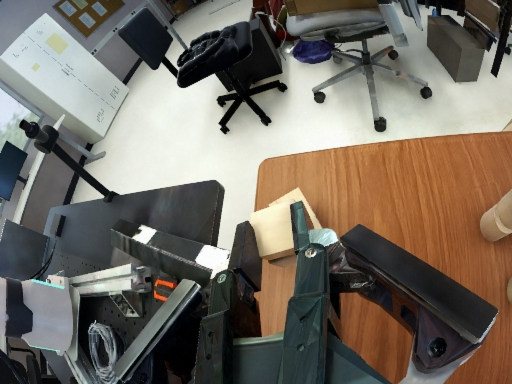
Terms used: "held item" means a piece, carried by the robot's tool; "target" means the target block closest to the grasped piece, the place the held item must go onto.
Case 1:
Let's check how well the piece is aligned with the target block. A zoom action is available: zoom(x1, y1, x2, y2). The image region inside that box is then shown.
zoom(220, 150, 340, 270)
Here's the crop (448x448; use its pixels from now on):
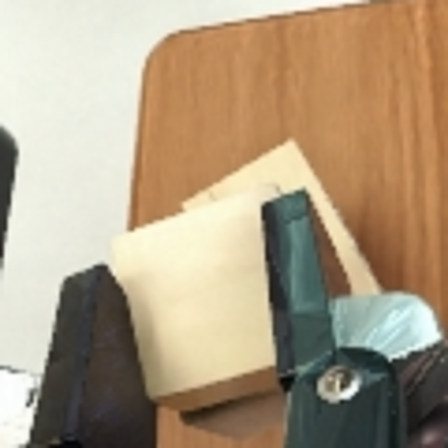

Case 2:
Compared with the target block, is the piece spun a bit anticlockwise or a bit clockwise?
clockwise

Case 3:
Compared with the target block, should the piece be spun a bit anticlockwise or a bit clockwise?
anticlockwise
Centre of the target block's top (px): (234, 314)
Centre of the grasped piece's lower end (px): (236, 312)
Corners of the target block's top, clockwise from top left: (136, 268), (285, 203), (344, 365), (180, 427)
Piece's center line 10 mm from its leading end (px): (217, 297)
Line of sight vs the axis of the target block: 23°
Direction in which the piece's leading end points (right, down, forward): [0.41, 0.40, 0.82]
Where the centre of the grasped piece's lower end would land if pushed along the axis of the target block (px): (236, 312)
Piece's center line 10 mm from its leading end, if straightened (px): (216, 297)
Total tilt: 0°
